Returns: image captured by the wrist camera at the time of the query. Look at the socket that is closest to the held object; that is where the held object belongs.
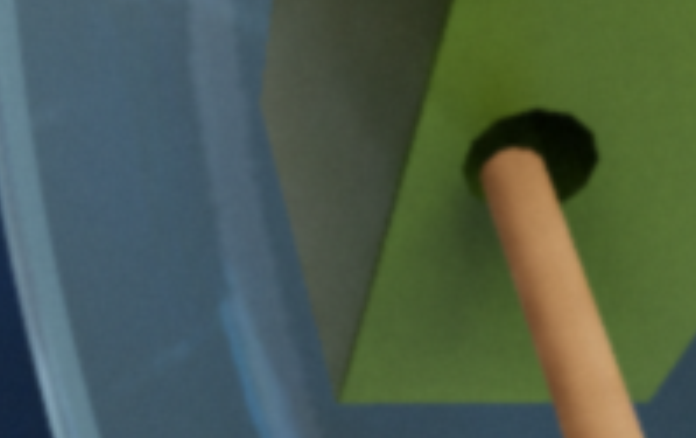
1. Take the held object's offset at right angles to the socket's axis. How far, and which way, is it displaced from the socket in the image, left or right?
1.7 mm left

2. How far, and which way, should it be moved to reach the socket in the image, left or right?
1.7 mm right

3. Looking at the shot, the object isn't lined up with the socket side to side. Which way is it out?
Left

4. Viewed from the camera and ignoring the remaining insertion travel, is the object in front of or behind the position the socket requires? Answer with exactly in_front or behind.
in_front

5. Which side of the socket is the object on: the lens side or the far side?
the lens side

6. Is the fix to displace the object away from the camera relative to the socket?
Yes
